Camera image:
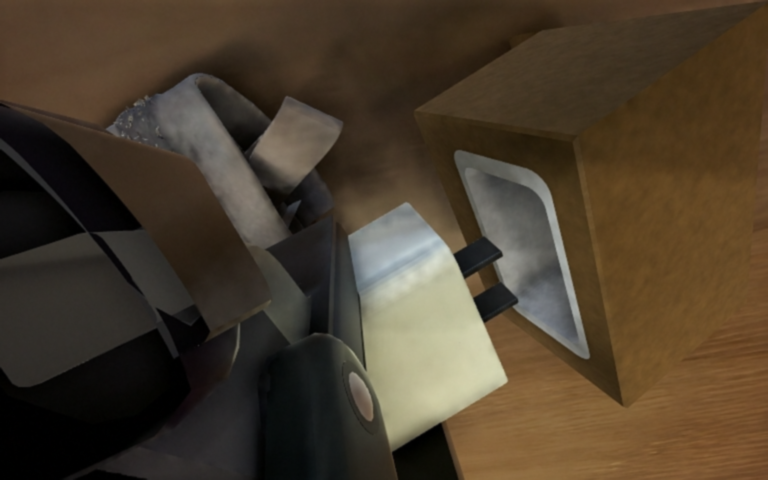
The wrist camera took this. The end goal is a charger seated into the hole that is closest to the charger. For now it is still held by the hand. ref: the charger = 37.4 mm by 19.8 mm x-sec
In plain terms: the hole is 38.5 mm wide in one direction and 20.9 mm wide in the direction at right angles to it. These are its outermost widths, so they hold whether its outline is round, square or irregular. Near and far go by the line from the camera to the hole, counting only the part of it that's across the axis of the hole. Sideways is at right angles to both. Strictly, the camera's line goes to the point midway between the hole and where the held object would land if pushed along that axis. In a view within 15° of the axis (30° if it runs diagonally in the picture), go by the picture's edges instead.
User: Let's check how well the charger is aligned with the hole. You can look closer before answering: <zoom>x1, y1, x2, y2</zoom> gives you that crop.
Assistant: <zoom>240, 70, 620, 450</zoom>
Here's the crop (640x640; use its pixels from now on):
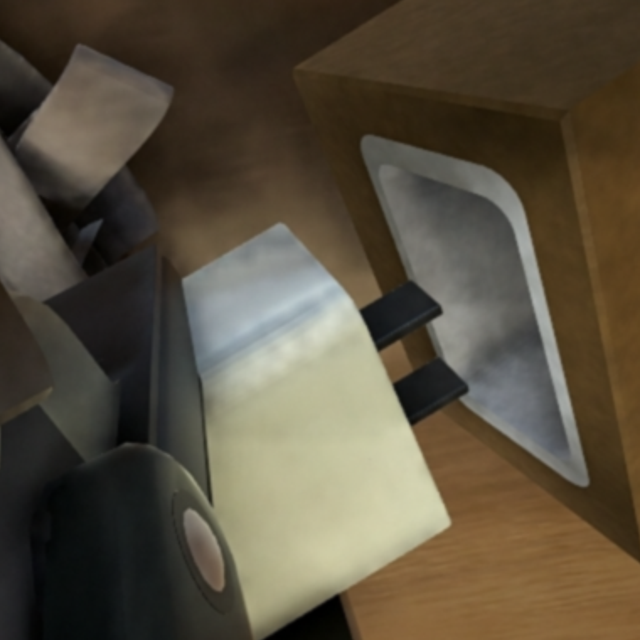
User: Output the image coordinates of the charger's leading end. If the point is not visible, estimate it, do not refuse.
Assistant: (441, 336)
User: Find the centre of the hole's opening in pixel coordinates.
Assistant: (475, 317)
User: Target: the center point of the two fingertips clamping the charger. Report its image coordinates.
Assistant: (175, 437)
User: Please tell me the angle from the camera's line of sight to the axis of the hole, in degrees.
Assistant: 66°
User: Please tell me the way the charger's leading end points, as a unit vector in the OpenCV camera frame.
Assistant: [0.86, -0.51, 0.04]
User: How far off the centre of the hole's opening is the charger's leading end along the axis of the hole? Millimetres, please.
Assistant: 5.5 mm
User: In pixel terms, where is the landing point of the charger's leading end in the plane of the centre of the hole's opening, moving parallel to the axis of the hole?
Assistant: (478, 308)
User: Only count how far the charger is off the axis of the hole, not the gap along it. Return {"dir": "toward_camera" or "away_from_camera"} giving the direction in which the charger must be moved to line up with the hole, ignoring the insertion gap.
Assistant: {"dir": "away_from_camera"}
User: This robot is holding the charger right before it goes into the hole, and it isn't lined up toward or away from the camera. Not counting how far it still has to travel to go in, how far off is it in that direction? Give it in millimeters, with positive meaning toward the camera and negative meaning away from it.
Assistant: +2.3 mm
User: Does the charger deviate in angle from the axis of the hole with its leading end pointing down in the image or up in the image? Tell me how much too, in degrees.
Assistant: down, 6°
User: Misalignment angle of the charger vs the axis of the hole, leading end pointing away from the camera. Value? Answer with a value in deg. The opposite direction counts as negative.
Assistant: -6
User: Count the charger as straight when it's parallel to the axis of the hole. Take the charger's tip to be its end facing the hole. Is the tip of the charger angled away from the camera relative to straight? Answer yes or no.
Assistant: no
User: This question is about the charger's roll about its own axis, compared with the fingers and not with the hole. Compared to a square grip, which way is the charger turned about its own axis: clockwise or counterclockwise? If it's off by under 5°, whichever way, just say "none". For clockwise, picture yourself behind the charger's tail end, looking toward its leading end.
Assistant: clockwise
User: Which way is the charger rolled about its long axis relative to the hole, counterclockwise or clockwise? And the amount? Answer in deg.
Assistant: clockwise, 3°
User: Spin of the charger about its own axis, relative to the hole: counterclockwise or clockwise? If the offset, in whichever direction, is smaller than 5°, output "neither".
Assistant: neither
